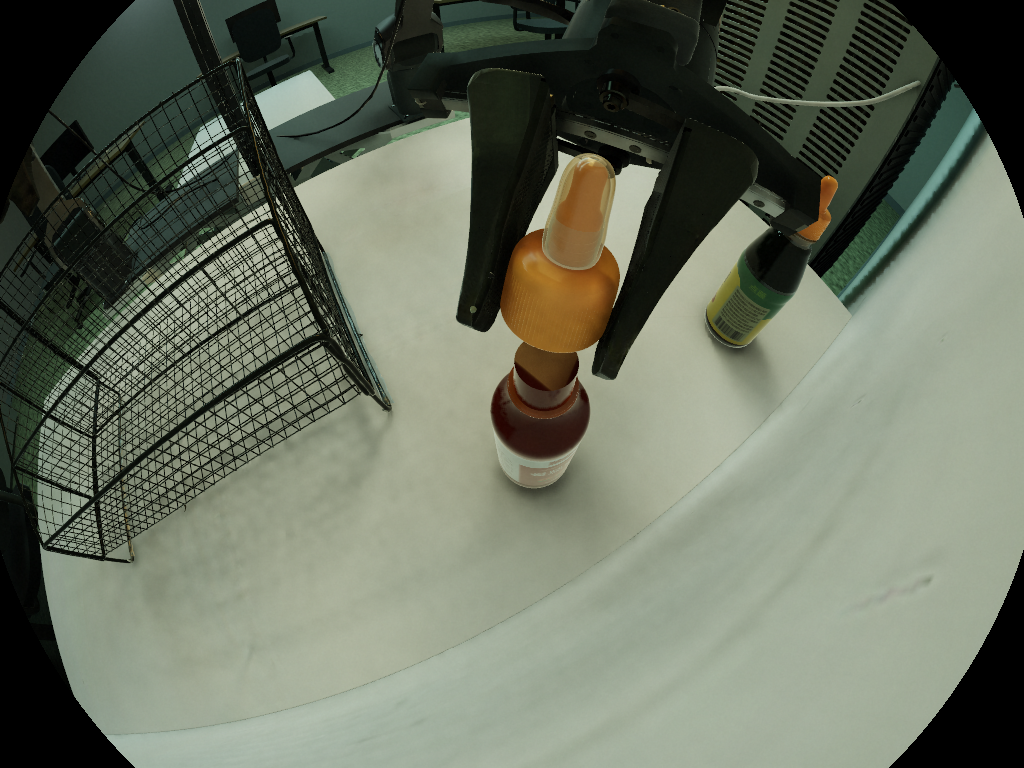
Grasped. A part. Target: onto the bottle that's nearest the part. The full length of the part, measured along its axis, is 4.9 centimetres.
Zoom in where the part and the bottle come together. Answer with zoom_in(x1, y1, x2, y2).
zoom_in(350, 80, 770, 500)
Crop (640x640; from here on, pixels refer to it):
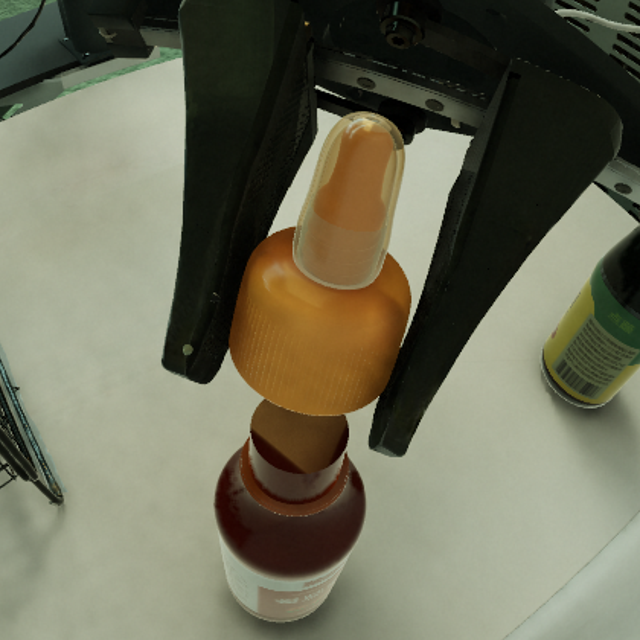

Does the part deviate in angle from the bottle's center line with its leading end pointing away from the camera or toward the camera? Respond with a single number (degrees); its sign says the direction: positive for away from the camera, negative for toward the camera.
-7

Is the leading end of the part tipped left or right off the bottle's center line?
Left

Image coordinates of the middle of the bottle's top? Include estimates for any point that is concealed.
x=300, y=428

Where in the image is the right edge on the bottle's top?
x=349, y=436

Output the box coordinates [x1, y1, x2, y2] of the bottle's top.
[250, 386, 349, 474]

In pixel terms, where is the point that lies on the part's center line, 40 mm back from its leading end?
x=360, y=175

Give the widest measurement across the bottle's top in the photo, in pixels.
99 px

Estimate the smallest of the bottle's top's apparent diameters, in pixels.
87 px

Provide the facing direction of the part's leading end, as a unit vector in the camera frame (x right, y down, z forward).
[-0.11, 0.52, 0.85]

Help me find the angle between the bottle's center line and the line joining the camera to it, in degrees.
29°

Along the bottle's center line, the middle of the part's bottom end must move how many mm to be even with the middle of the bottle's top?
32.5 mm

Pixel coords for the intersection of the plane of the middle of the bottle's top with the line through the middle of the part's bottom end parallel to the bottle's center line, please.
x=299, y=428
